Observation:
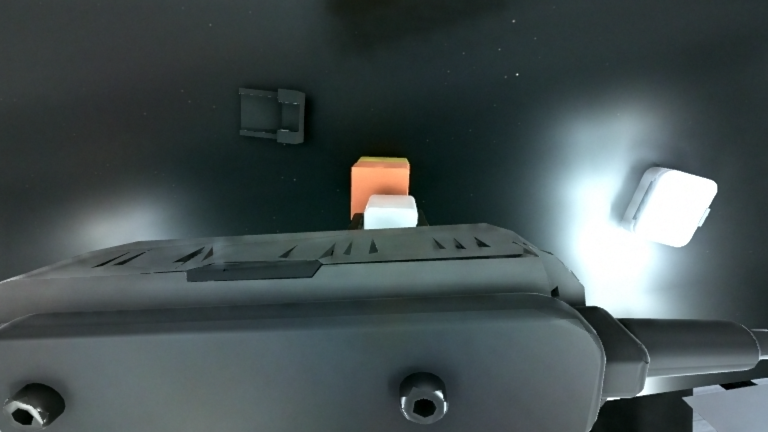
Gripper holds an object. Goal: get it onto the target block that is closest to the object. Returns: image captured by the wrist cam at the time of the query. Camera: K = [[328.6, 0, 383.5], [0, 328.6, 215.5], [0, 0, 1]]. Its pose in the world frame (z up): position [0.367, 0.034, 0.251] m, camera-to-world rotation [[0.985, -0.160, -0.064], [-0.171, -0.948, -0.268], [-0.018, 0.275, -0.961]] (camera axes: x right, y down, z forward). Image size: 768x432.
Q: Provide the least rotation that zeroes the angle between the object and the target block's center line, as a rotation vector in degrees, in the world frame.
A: [0, 1, 0]

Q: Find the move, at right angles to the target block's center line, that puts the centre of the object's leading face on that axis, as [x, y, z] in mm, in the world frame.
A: [-4.6, 15.0, 0.0]

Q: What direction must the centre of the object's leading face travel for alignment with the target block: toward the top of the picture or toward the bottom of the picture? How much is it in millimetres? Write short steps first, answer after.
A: Leading end at (391, 221), target block at (379, 197)
Gap along the axis ≈ 2.7 mm
Pushed straight on, it lands at (391, 220)
Its miss has a component of 22.9 px toward the bottom of the picture
Scale that way ≈ 1.63 px/mm
Offset = 22.9 / 1.63 = 14.0 mm
Final answer: up, 14.0 mm

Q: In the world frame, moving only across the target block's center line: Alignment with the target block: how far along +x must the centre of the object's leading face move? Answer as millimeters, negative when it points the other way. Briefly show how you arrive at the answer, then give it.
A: Move right ≈ -7.1 mm, along [0.99, -0.17, 0.00]
Move toward the bottom of the picture ≈ -14.0 mm, along [-0.17, -0.99, 0.00]
x: -7.1 × 0.99 + -14.0 × -0.17 = -4.6 mm
Final answer: -4.6

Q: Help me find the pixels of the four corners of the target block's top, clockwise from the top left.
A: (351, 166), (409, 168), (406, 226), (350, 224)

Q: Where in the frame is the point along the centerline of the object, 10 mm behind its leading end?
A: (390, 226)

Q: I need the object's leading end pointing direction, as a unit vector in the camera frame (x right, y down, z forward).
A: [0.04, -0.28, 0.96]

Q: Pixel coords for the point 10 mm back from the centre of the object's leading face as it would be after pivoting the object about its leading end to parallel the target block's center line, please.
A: (391, 226)
